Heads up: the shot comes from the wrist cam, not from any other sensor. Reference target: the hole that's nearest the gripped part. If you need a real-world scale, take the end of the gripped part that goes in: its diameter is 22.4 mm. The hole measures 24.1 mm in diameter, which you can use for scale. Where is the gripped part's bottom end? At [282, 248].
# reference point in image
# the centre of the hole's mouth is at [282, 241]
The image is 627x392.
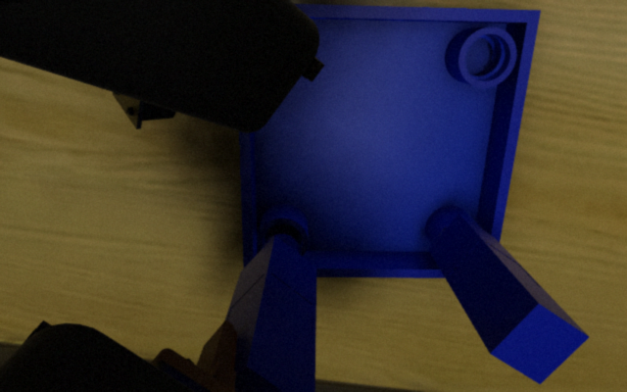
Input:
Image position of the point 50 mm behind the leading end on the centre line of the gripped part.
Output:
[274, 295]
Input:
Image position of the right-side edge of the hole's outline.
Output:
[302, 243]
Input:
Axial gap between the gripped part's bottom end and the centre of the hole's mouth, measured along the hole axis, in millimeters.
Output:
10.0 mm
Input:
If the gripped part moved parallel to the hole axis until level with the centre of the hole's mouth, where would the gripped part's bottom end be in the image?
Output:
[282, 241]
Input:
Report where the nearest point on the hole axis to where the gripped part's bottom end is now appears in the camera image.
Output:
[282, 249]
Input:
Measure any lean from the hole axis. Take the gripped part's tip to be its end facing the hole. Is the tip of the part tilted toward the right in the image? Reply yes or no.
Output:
yes
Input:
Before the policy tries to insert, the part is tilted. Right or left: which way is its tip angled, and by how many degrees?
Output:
Right, 2 degrees
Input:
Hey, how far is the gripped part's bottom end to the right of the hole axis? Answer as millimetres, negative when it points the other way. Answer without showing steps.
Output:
0.1
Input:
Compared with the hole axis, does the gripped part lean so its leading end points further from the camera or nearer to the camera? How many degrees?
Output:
Nearer, 1°
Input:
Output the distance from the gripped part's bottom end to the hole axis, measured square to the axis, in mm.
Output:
0.3 mm
